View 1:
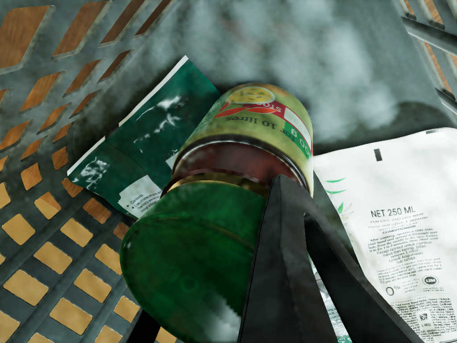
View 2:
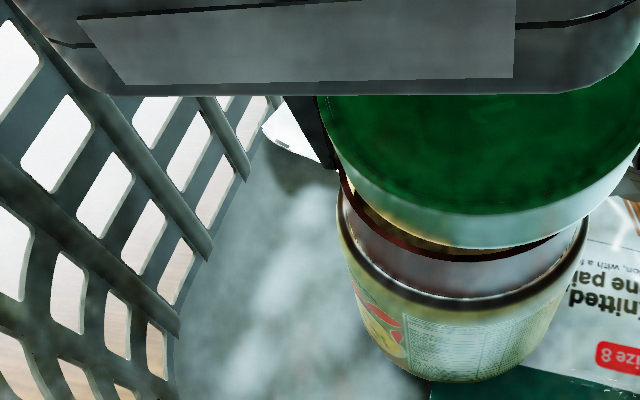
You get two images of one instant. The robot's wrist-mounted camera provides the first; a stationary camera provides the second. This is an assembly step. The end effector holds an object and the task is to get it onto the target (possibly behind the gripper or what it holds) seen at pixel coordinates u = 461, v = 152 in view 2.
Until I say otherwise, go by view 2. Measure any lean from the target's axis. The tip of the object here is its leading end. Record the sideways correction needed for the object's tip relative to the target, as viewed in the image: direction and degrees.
Left, 3°
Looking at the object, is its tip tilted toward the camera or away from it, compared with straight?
away
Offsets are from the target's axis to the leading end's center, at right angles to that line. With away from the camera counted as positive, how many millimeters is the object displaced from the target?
4.7 mm
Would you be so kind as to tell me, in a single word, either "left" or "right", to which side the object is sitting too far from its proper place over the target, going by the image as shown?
right
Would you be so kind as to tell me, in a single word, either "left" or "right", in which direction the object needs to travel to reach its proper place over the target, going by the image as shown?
left
